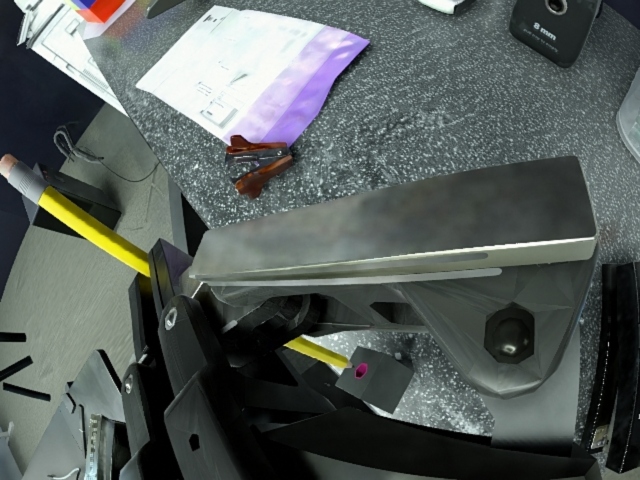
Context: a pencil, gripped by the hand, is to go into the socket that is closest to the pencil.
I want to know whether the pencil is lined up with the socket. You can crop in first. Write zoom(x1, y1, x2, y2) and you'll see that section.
zoom(270, 300, 370, 400)
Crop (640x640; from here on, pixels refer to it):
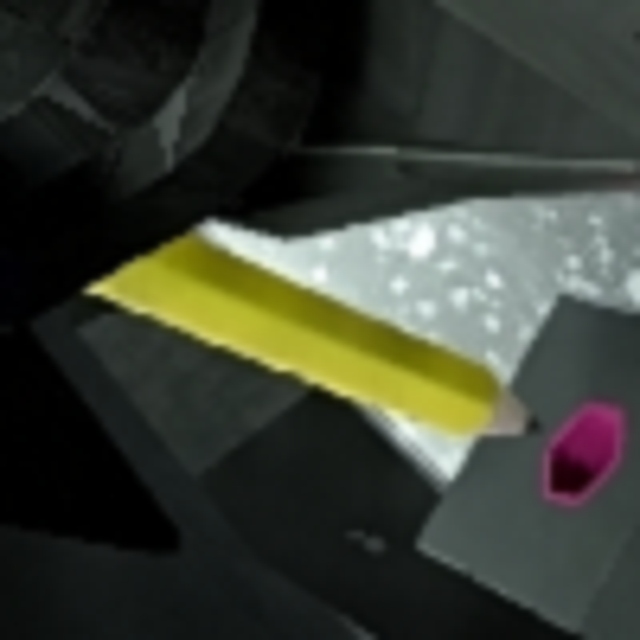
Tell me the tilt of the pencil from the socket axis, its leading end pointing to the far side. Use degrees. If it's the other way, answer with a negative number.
22
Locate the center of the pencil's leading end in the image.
(540, 429)
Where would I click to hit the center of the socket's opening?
(583, 453)
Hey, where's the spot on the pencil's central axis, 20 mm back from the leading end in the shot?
(412, 377)
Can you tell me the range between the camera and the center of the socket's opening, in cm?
18.4 cm
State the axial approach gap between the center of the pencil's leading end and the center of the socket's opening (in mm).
5.3
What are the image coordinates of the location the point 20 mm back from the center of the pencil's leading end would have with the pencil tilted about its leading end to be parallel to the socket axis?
(376, 330)
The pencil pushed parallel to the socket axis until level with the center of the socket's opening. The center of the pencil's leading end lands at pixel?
(580, 452)
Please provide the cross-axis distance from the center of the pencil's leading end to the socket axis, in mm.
0.5
